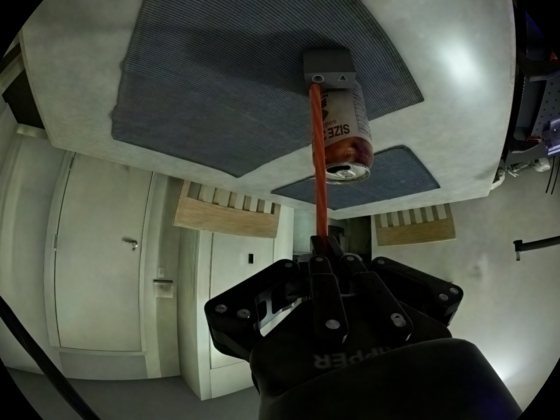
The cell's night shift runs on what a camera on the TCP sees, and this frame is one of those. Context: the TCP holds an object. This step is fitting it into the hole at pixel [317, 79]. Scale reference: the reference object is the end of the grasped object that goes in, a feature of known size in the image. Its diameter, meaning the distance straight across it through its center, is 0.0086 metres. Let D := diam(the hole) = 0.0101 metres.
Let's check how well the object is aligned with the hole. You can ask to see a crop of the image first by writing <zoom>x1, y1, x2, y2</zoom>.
<zoom>270, 30, 370, 130</zoom>
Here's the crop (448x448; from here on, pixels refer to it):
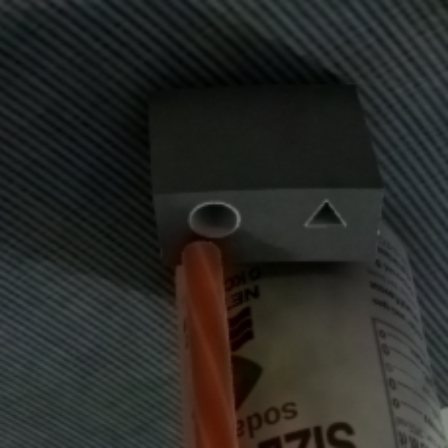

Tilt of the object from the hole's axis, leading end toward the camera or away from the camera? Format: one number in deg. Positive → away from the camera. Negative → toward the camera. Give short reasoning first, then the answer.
If it were straight, the object would be seen about 45° from end-on
It's seen about 49° from end-on
Its back end leans 49 - 45 = 4° away from the camera, so its leading end points toward the camera
Answer: -4

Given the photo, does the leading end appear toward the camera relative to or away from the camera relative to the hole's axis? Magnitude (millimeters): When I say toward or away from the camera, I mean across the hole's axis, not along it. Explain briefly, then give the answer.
Leading end at (201, 252), hole at (214, 220)
Gap along the axis ≈ 2.0 mm
Pushed straight in, it lands at (200, 246)
Its miss has a component of 25.9 px away from the camera
Scale that way ≈ 3.13 px/mm
Offset = 25.9 / 3.13 = 8.3 mm
Answer: Away, 8.3 mm

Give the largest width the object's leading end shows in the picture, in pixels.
38 px

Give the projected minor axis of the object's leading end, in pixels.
24 px

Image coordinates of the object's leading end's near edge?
(200, 240)

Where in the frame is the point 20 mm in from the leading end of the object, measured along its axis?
(207, 320)

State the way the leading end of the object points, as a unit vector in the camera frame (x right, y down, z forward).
[0.01, -0.99, 0.15]

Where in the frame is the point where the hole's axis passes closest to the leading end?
(215, 225)
